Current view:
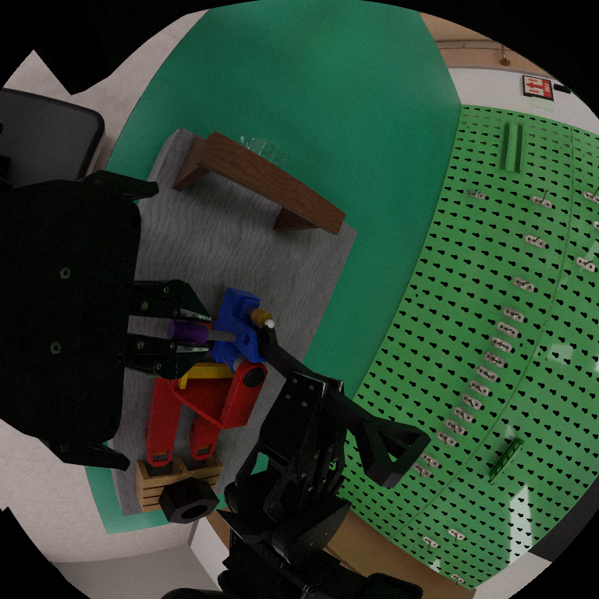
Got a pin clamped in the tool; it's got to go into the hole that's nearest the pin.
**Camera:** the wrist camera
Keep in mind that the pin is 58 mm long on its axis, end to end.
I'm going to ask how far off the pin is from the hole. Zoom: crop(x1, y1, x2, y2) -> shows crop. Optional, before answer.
crop(190, 280, 290, 380)
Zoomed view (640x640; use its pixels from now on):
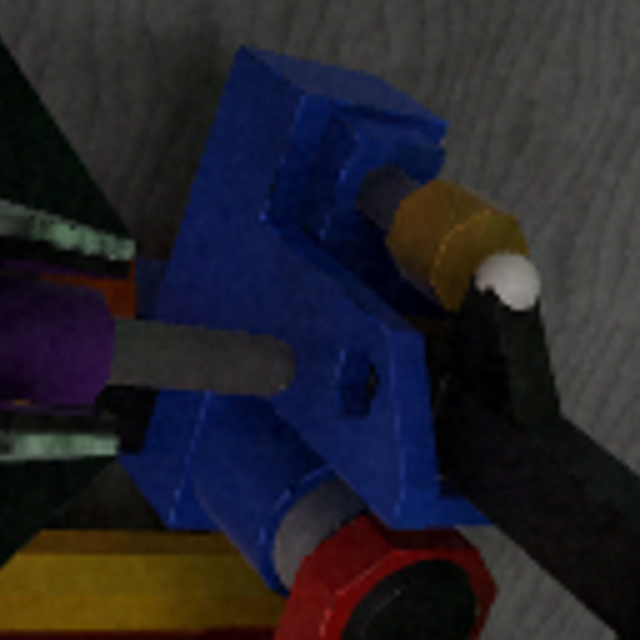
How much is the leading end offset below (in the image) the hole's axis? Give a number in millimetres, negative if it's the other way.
-1.3
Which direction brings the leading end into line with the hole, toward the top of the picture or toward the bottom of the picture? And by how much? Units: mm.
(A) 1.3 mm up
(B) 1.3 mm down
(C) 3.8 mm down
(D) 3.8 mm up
B
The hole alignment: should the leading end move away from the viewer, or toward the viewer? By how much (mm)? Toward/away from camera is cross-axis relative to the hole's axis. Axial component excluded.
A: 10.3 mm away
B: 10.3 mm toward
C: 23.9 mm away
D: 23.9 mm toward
B
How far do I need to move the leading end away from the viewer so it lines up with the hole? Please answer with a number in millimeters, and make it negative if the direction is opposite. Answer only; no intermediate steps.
-10.3
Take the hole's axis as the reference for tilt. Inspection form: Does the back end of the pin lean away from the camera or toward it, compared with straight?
The back end leans 5.2° toward the camera.
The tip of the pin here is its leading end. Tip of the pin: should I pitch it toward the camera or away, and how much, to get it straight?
Toward, 5.2°
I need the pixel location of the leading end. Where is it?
(282, 367)
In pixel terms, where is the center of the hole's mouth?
(354, 383)
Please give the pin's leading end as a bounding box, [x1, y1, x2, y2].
[266, 339, 299, 394]
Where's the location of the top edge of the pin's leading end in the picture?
(284, 339)
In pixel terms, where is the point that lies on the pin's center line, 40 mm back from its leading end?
(13, 339)
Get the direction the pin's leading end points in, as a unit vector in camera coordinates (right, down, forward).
[0.61, 0.17, 0.77]
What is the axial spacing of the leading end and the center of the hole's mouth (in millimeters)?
4.5 mm
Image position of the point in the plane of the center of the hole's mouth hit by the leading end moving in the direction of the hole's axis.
(311, 369)
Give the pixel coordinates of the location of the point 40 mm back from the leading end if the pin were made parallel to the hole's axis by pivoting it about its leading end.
(0, 338)
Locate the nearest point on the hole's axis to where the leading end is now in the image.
(325, 381)
